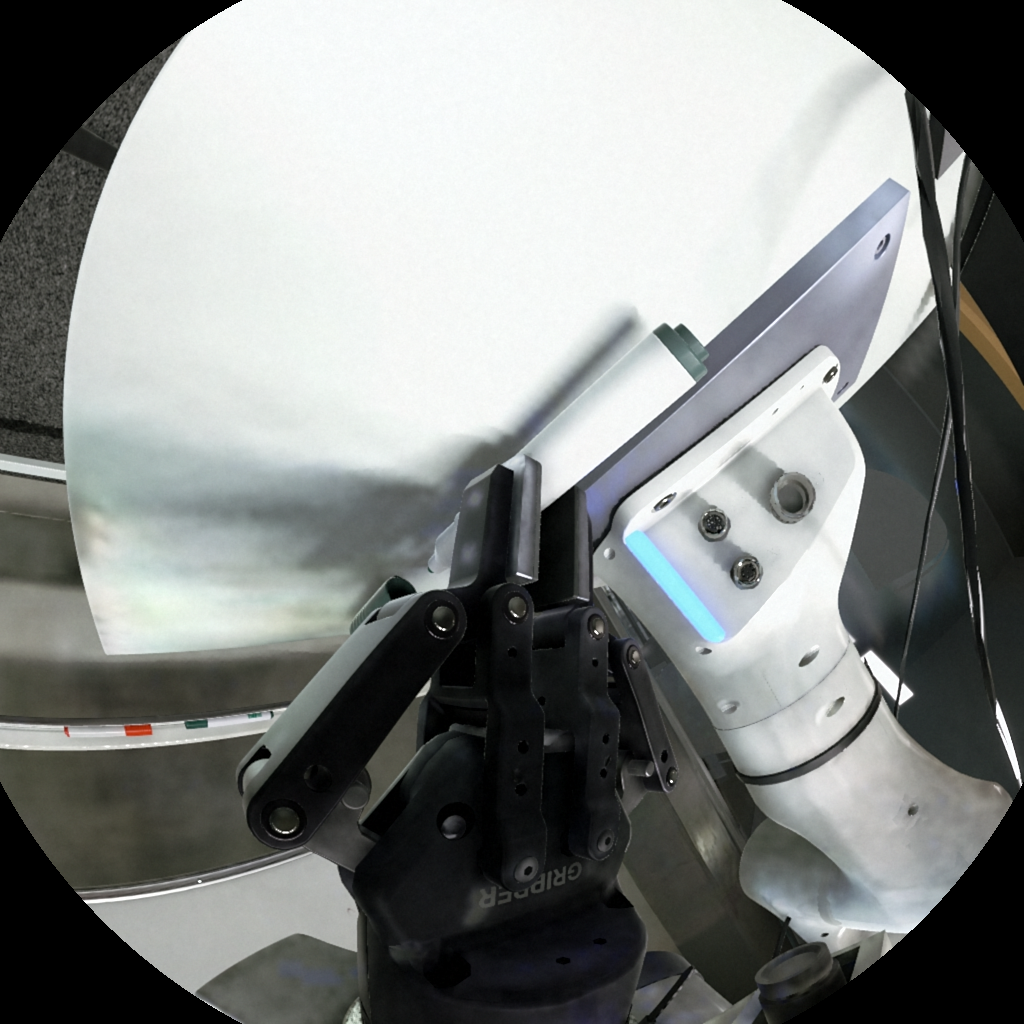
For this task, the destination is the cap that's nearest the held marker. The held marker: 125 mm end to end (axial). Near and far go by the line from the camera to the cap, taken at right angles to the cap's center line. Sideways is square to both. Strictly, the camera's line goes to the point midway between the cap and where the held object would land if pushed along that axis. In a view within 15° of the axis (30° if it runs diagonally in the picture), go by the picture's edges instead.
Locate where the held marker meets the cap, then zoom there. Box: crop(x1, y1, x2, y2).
crop(370, 520, 480, 630)
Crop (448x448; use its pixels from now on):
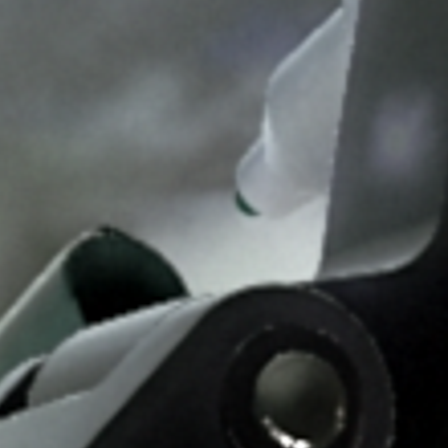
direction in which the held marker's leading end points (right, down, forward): [-0.64, 0.55, 0.53]
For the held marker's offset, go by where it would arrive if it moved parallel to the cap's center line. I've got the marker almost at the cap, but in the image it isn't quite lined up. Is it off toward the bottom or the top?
bottom
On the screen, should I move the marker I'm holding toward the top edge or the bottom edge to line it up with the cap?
top
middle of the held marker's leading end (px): [245, 206]
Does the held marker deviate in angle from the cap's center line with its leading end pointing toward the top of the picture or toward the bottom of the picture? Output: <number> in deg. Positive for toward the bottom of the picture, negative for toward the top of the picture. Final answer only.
-2.3
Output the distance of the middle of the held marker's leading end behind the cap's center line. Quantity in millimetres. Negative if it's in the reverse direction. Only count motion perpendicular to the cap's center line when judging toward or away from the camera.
-2.5
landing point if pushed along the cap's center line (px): [132, 319]
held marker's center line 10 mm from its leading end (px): [299, 158]
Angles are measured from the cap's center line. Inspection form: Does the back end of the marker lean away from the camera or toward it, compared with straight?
The back end leans 5.9° toward the camera.
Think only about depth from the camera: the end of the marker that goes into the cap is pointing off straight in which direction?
Away from the camera
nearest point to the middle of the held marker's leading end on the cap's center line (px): [243, 181]
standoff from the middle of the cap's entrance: 23.1 mm
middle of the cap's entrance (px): [132, 296]
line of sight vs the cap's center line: 44.2°
